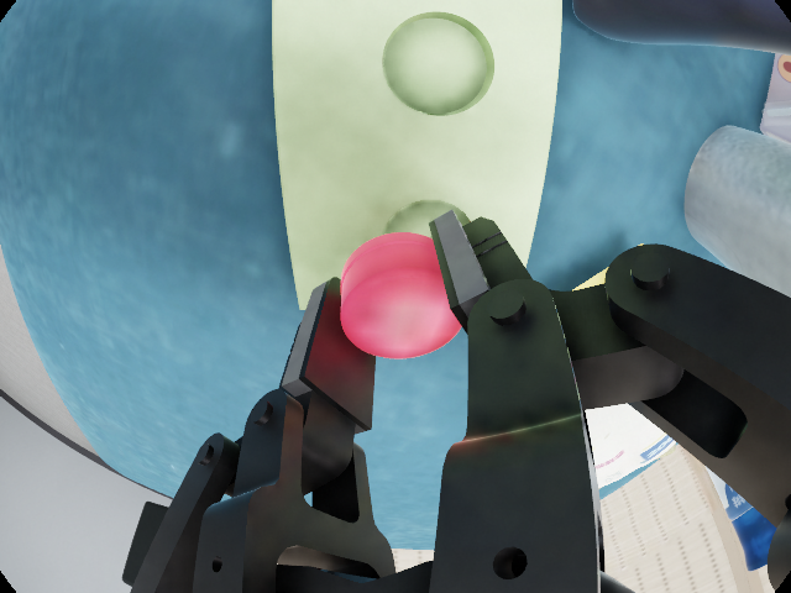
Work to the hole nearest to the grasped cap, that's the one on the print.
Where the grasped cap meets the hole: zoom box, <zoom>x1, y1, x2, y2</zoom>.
<zoom>250, 90, 550, 390</zoom>
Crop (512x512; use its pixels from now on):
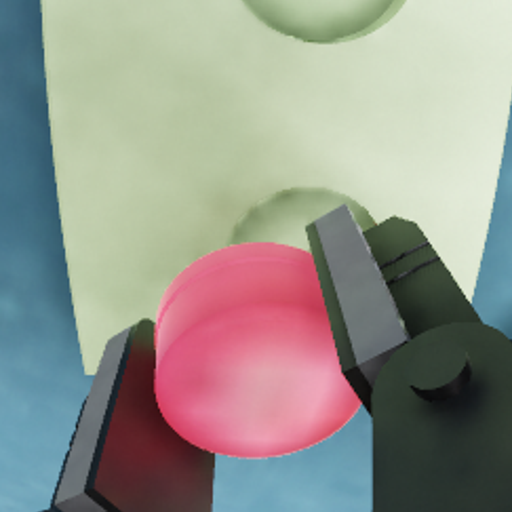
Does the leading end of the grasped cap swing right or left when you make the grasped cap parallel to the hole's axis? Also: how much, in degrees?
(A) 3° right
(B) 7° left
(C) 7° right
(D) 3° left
A
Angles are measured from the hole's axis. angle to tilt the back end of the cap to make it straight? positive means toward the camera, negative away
+8°
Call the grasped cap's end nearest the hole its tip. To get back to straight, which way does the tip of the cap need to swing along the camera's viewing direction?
Away from the camera
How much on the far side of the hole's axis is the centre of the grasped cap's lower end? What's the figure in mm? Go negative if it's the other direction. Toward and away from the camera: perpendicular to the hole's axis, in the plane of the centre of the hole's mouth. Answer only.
-3.7
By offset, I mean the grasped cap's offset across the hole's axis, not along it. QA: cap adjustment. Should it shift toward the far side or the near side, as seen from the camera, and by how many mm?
Far side, 3.7 mm
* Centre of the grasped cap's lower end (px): (255, 325)
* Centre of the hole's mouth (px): (306, 264)
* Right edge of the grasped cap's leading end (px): (352, 310)
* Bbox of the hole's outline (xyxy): [224, 186, 385, 333]
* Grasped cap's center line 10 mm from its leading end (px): (261, 371)
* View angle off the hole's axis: 27°
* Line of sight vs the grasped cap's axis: 40°
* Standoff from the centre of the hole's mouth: 26.3 mm
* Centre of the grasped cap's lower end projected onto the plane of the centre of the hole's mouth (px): (252, 254)
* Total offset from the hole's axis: 10.8 mm
